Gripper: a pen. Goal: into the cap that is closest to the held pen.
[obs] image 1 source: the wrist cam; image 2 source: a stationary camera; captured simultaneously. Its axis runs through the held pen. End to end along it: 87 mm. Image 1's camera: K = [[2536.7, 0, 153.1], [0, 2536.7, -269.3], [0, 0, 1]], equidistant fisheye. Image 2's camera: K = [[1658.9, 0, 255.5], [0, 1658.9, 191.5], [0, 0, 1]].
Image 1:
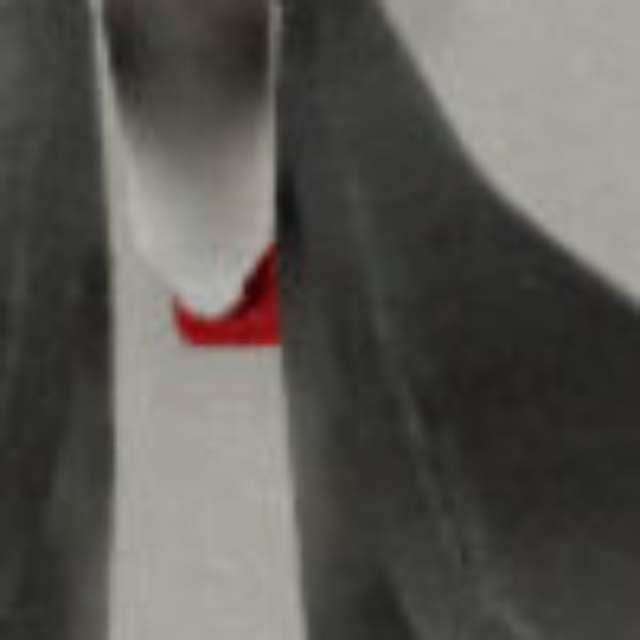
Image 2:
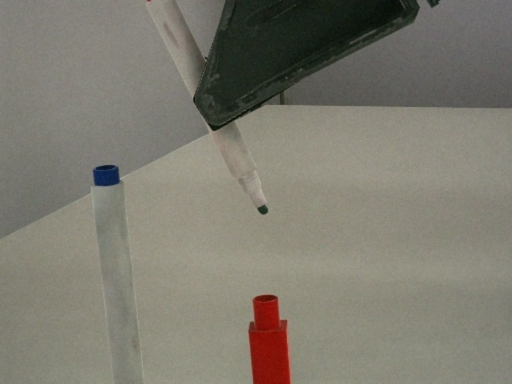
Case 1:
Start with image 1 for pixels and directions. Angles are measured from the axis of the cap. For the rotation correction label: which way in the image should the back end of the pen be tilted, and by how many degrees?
Left, 2°
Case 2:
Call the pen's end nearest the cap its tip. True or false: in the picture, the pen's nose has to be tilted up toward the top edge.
True
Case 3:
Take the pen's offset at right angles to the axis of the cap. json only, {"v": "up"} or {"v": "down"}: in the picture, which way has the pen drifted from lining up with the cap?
{"v": "down"}
